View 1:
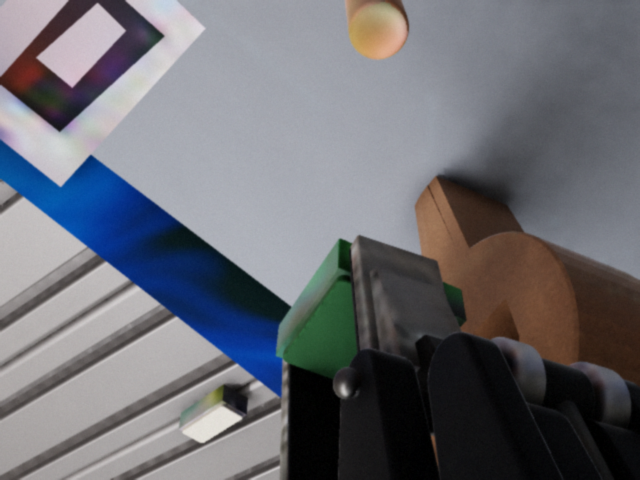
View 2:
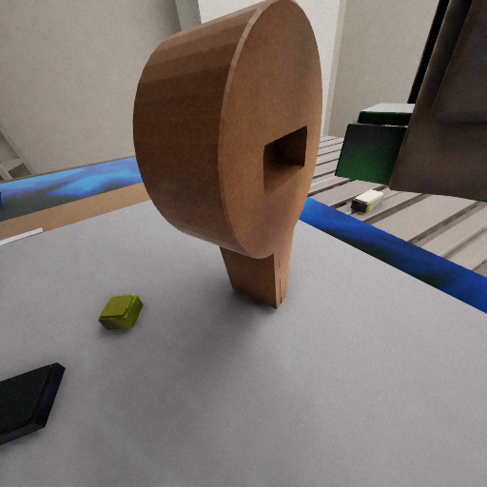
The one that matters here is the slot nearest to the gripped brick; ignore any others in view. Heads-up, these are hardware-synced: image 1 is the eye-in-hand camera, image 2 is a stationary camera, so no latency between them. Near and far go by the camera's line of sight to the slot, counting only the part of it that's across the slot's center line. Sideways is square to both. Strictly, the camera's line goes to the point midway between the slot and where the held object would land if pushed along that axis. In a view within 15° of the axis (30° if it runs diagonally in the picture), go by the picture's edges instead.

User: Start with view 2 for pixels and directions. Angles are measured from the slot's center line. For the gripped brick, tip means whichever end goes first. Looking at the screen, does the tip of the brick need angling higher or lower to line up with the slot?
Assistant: Lower
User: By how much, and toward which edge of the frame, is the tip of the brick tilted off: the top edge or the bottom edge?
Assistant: 4.2° toward the top edge
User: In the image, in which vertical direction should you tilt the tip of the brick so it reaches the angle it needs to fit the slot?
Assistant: Down
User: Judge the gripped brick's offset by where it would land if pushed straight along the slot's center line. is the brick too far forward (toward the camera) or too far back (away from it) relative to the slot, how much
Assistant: too far forward, 10.0 mm
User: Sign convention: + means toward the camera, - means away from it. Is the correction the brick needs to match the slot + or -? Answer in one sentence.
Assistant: The correction is -.
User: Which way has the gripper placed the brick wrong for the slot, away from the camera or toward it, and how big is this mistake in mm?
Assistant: Toward the camera, 10.0 mm.
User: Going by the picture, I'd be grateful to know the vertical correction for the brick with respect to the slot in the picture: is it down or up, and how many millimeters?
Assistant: Down, 6.9 mm
